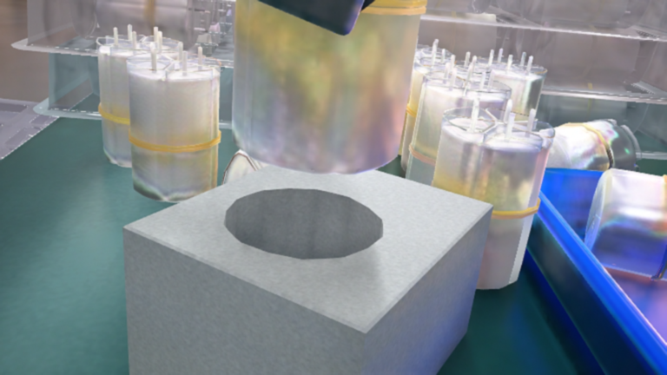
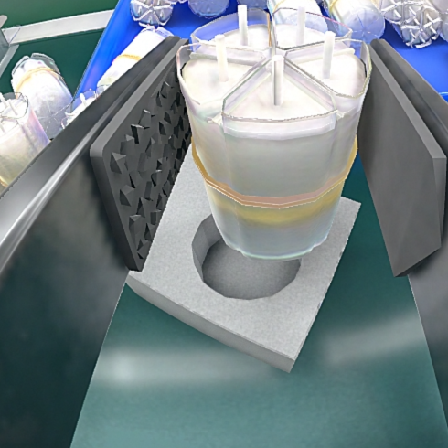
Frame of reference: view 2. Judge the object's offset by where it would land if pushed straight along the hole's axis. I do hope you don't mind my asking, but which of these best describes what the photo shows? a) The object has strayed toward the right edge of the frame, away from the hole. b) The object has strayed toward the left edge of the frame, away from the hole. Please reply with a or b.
a
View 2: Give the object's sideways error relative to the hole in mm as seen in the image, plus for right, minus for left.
+9.7 mm
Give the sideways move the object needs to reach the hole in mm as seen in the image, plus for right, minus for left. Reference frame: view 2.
-9.7 mm
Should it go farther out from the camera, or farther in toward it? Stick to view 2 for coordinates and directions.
Farther in toward the camera, 1.5 mm.
